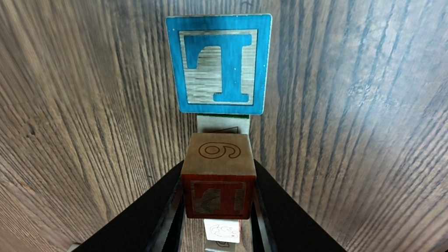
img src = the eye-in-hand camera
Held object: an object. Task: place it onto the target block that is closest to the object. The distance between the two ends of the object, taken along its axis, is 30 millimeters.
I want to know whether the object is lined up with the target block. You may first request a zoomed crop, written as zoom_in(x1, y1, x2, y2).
zoom_in(160, 90, 300, 230)
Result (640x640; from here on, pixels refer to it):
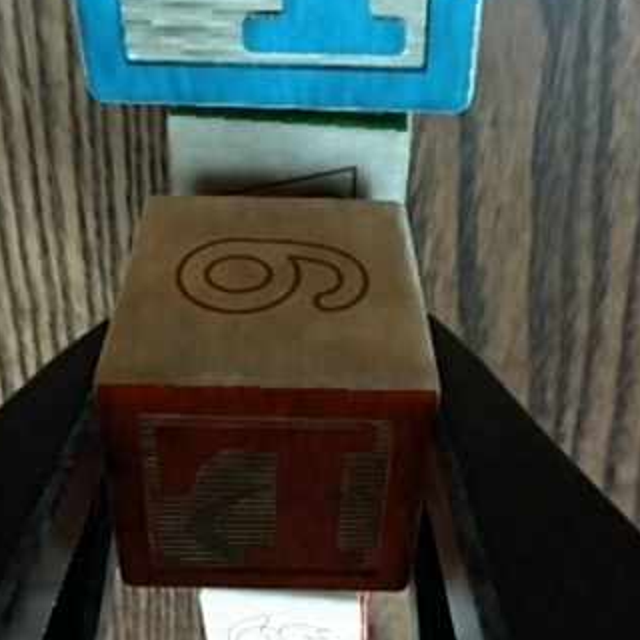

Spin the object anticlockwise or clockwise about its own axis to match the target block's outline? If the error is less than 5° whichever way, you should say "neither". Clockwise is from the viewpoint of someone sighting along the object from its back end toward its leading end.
neither

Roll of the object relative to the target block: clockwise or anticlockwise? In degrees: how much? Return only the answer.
0.6° clockwise

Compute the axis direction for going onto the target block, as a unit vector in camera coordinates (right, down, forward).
[0.12, -0.49, 0.86]

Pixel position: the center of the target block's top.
[284, 225]

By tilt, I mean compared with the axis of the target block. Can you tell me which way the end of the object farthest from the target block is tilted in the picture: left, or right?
Right

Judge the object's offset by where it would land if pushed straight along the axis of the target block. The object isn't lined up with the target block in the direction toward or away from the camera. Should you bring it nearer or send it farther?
Nearer

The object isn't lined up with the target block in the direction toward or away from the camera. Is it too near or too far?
Too far

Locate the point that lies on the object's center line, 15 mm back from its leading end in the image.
[270, 383]

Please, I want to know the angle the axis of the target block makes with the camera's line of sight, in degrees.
34.9

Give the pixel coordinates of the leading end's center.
[274, 293]

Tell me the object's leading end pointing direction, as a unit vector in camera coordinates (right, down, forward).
[0.01, -0.51, 0.86]

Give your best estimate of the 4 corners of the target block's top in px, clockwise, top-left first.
[162, 112], [412, 130], [393, 326], [176, 306]

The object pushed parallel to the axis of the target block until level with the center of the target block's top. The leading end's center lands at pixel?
[281, 259]
